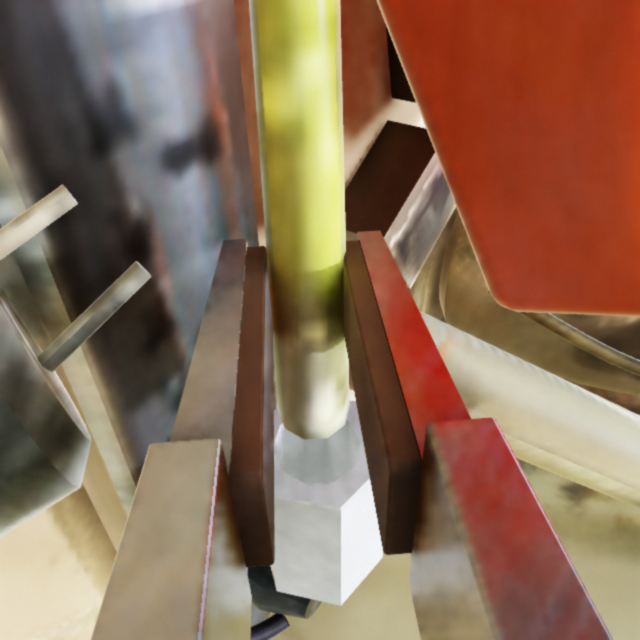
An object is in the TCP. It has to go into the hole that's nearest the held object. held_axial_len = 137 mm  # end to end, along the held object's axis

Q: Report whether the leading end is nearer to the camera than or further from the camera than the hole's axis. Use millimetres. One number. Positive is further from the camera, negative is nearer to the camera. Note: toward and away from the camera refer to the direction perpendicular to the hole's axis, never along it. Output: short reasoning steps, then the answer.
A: Leading end at [313, 407], hole at [316, 444]
Gap along the axis ≈ 15.7 mm
Pushed straight in, it lands at [315, 455]
Its miss has a component of 11.0 px nearer to the camera
Scale that way ≈ 3.73 px/mm
Offset = 11.0 / 3.73 = 2.9 mm
Final answer: -2.9
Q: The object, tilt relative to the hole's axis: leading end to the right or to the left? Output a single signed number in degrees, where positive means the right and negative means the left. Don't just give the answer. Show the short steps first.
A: Leading end at [313, 407]
50 mm back along its center line: [303, 181]
If it were straight, that would be at [302, 173]
The difference has a component of 0.3 px to the right
At about 7.11 px/mm, that's 0.3 / 7.11 = 0.0 mm
Its rear end leans asin(0.0 / 50) = 0° that way
Final answer: 0
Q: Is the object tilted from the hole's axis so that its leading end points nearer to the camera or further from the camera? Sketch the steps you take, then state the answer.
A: If it were straight, the object would be seen about 41° from end-on
It's seen about 39° from end-on
Its rear end leans 41 - 39 = 2° nearer to the camera, so its leading end points further from the camera
Final answer: further
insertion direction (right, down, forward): [0.02, 0.77, 0.64]
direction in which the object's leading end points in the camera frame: [0.02, 0.74, 0.68]
